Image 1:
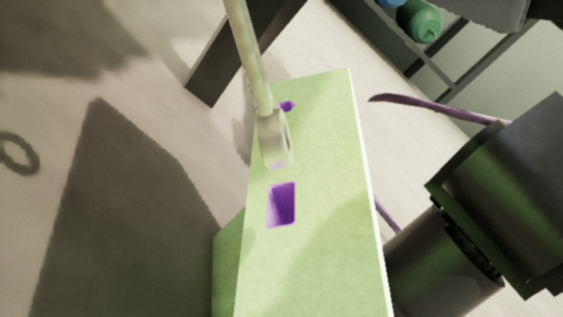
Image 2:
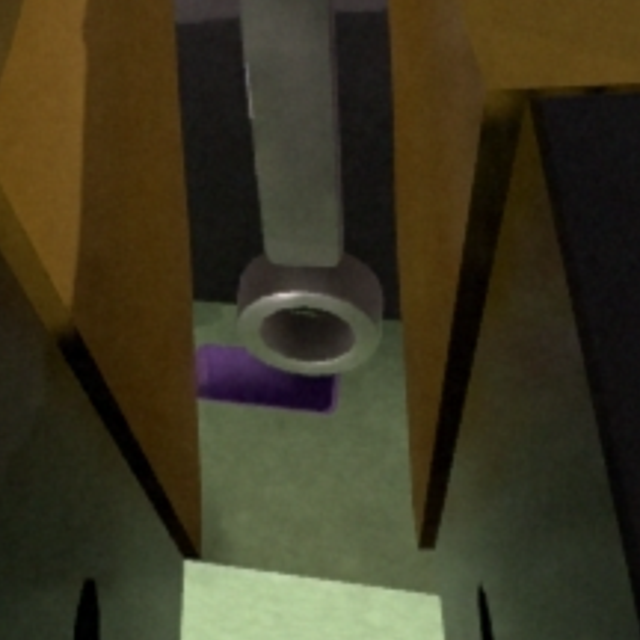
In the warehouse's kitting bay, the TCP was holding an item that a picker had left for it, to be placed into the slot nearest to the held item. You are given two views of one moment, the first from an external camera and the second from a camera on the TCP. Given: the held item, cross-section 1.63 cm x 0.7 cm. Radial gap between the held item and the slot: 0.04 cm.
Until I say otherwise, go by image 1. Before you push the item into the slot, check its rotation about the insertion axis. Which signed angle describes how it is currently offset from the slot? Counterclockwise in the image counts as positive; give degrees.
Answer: +2°

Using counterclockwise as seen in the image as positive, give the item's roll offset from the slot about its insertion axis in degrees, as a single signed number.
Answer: 2

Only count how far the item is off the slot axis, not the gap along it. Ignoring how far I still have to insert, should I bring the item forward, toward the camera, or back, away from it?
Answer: I should bring it forward.

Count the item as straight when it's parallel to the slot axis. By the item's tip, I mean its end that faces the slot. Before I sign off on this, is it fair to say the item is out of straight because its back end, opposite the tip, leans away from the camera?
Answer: No

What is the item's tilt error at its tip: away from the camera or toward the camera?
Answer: The tip is off by 2° away from the camera.

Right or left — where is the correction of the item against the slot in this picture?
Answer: Left

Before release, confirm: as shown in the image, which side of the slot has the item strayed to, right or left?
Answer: Right

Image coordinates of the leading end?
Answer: (281, 161)

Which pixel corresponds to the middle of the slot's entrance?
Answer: (281, 203)

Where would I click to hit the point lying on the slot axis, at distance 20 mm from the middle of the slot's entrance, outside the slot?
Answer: (262, 149)

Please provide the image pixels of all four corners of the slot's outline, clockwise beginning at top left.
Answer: (269, 186), (294, 181), (294, 223), (266, 227)

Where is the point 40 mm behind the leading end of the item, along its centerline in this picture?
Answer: (243, 33)

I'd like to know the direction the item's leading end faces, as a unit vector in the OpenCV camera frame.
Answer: [0.22, 0.75, 0.62]

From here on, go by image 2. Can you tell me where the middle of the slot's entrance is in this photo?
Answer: (264, 378)

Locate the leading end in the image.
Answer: (311, 352)

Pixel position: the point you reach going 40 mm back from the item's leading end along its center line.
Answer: (294, 112)

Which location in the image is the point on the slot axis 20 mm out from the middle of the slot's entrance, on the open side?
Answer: (259, 277)

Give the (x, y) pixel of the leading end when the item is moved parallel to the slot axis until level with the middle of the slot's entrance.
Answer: (312, 401)

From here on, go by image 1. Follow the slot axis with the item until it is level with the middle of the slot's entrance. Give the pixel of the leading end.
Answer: (290, 187)
